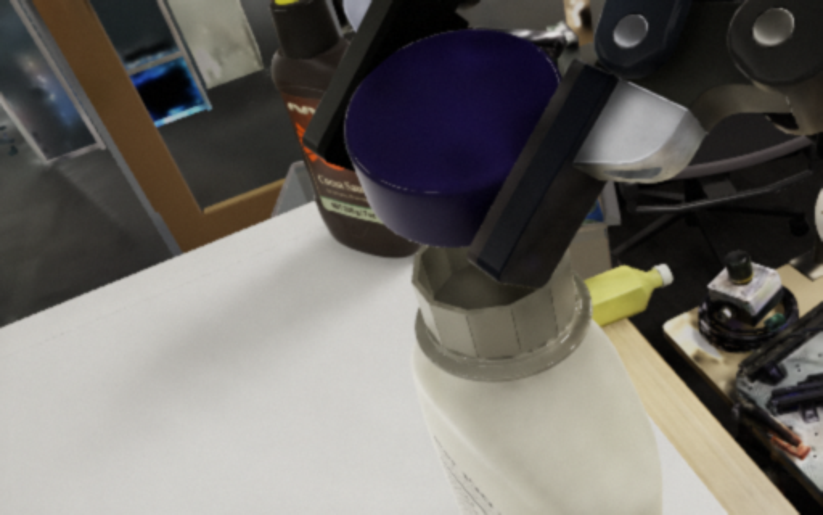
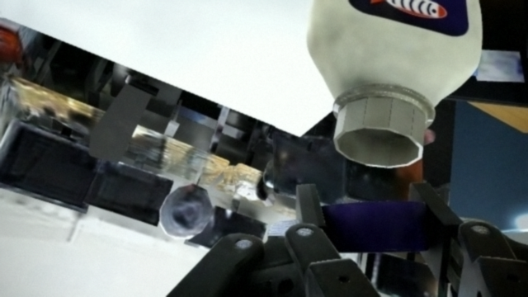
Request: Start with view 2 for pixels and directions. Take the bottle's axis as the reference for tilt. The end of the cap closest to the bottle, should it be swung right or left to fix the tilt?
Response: It should be swung right.

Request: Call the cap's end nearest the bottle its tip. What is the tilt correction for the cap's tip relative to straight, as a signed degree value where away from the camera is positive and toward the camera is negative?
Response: +14.1°

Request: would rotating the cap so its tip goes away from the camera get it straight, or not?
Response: yes
